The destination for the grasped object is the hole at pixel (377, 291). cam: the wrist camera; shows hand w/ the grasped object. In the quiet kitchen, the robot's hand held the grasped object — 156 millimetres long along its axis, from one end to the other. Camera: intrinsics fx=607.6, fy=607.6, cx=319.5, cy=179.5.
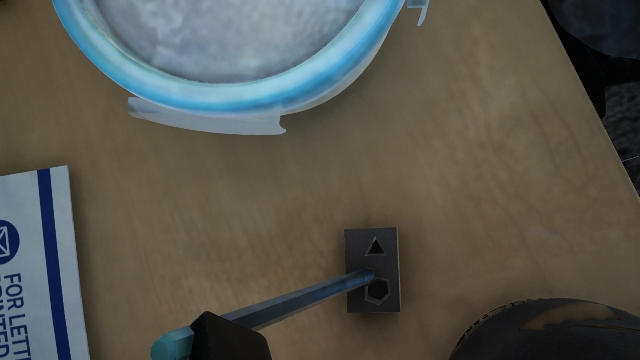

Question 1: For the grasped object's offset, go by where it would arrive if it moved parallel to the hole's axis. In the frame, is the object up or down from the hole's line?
It's up from the line in the frame.

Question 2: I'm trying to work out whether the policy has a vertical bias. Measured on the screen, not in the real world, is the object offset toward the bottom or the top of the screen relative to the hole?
Top

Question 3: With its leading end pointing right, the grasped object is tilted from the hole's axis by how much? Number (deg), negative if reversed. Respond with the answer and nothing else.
13

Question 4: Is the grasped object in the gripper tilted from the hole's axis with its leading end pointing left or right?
right

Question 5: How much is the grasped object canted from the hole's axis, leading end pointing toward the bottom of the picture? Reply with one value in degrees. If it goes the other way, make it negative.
-2

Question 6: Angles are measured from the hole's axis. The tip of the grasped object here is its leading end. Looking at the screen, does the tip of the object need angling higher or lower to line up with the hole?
Lower

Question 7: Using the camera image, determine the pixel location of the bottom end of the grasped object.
(368, 275)

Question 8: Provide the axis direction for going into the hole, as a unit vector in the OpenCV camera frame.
[0.14, 0.08, 0.99]

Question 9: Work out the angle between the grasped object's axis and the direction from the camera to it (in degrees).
18 deg

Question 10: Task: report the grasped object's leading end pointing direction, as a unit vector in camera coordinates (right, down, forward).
[0.37, 0.04, 0.93]

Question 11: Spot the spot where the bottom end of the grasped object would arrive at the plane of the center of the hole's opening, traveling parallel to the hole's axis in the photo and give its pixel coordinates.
(368, 275)

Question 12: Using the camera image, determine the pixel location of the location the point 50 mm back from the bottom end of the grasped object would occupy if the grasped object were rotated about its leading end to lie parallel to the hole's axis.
(359, 285)
